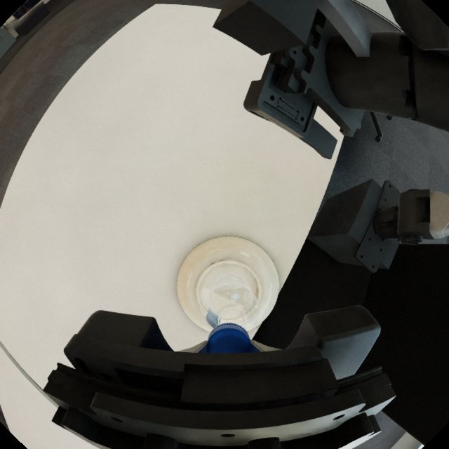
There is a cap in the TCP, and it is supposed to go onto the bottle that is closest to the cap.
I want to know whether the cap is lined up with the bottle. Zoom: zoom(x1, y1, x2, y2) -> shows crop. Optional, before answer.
zoom(190, 280, 290, 380)
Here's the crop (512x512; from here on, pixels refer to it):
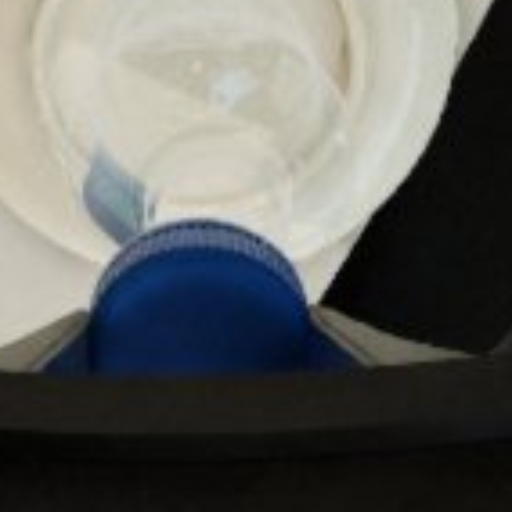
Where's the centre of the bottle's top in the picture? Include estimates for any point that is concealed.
[217, 233]
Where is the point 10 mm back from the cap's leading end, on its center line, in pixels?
[198, 338]
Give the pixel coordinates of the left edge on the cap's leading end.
[92, 319]
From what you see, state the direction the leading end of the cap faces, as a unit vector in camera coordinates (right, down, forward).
[0.03, 0.23, 0.97]
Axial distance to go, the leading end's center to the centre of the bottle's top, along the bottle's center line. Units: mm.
34.7 mm
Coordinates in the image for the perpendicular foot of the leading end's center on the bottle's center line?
[225, 320]
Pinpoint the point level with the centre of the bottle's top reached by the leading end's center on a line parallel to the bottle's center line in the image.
[195, 229]
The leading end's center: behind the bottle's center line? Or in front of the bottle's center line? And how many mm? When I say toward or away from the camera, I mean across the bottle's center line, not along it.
In front, 1.1 mm
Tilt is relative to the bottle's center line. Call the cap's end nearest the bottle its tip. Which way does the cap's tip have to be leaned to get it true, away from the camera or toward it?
Toward
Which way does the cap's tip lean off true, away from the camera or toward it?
Away
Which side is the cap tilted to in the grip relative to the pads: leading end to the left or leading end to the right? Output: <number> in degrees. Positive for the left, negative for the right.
-1
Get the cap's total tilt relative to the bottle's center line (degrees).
8°
